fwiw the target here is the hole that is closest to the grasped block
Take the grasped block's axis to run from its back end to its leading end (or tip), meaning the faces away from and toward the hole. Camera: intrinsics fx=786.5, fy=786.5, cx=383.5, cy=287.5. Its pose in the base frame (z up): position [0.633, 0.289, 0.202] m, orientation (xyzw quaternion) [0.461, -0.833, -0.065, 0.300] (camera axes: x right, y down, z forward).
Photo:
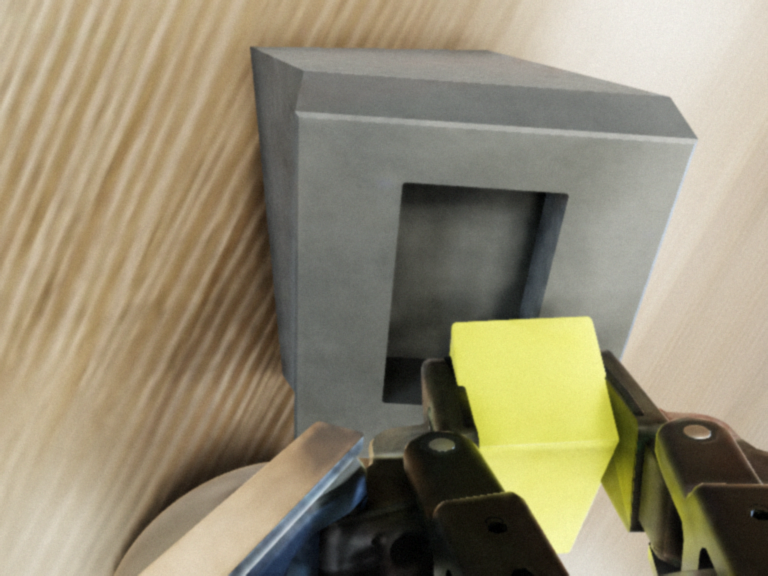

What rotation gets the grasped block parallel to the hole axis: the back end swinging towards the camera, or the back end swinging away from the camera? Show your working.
If it were straight, the grasped block would be seen about 46° from end-on
It's seen about 60° from end-on
Its back end leans 60 - 46 = 14° away from the camera, so its leading end points towards the camera
=> towards
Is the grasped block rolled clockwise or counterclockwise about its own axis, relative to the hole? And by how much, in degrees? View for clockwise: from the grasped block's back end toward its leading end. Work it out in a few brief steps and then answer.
Across its leading end, its midline runs from (446, 394) to (568, 388)
Matched to the hole, that would run from (446, 391) to (567, 391)
So it's rolled about 6° counterclockwise
=> 6° counterclockwise
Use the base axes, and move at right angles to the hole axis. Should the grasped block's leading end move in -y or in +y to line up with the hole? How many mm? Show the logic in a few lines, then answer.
Move right ≈ -7.0 mm, along [-0.22, -0.85, 0.47]
Move away from the camera ≈ -19.5 mm, along [-0.98, 0.19, -0.11]
y: -7.0 × -0.85 + -19.5 × 0.19 = 2.2 mm
=> 2.2 mm +y
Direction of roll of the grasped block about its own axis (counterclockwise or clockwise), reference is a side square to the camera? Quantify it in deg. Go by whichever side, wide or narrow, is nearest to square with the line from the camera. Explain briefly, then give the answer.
Across its leading end, its midline runs from (446, 394) to (568, 388)
Square to the camera, that would run from (446, 400) to (569, 382)
So it's rolled about 10° clockwise
=> 10° clockwise
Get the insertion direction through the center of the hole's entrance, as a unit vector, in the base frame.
[0.00, -0.49, -0.87]
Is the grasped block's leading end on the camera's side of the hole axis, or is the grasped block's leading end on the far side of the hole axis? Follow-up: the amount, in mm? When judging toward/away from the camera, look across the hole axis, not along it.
19.5 mm to the far side
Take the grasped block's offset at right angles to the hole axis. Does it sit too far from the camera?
Yes.
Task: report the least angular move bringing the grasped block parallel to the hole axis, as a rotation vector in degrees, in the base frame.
[3, 12, -7]
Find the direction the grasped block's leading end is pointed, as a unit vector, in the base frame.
[0.24, -0.51, -0.82]
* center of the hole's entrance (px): (465, 309)
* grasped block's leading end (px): (507, 391)
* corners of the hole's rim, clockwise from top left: (402, 182), (569, 193), (515, 410), (380, 402)
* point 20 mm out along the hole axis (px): (472, 368)
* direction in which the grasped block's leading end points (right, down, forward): [-0.04, -0.78, 0.62]
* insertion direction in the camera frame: [0.01, -0.61, 0.79]
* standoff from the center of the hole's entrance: 8.8 mm
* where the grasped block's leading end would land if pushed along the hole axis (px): (503, 365)
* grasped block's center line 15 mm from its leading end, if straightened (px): (515, 439)
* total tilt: 14°
